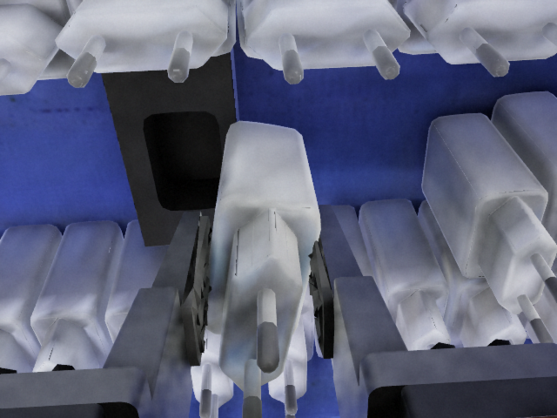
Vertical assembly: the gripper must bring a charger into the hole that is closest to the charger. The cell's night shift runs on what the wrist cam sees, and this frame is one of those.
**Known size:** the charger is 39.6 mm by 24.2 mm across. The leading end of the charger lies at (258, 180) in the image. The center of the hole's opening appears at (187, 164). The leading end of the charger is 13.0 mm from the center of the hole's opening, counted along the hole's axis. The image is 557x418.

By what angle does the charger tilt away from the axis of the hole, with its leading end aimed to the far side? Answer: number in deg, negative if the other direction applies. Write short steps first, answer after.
If it were straight, the charger would be seen about 35° from end-on
It's seen about 25° from end-on
Its tail end leans 35 - 25 = 10° to the near side, so its leading end points to the far side
Answer: 10
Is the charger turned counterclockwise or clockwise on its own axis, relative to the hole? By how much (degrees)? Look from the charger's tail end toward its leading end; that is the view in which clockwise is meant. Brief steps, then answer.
Across its leading end, its midline runs from (221, 175) to (294, 185)
Matched to the hole, that would run from (221, 182) to (294, 178)
So it's rolled about 12° clockwise
Answer: Clockwise, 12°
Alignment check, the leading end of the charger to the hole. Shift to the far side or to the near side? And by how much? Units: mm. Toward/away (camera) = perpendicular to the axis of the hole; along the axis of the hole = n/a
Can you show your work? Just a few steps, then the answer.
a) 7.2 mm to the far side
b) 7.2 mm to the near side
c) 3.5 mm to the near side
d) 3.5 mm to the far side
Leading end at (258, 180), hole at (187, 164)
Gap along the axis ≈ 13.0 mm
Pushed straight in, it lands at (256, 158)
Its miss has a component of 8.5 px to the near side
Scale that way ≈ 2.43 px/mm
Offset = 8.5 / 2.43 = 3.5 mm
Answer: d
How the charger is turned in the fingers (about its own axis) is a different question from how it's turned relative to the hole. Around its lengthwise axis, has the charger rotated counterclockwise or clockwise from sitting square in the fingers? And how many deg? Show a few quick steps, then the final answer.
Across its leading end, its midline runs from (221, 175) to (294, 185)
Square in the fingers, that would run from (221, 182) to (294, 178)
So it's rolled about 12° clockwise
Answer: Clockwise, 12°
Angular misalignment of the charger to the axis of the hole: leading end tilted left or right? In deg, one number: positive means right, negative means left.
3
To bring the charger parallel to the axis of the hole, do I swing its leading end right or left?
Left
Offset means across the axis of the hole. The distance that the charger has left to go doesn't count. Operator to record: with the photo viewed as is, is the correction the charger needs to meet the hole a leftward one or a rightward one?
Leftward
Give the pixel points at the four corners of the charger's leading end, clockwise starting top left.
(228, 116), (305, 128), (283, 236), (214, 227)
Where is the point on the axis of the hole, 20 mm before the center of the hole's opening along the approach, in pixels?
(182, 199)
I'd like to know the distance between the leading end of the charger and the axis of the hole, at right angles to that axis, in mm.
24.1 mm
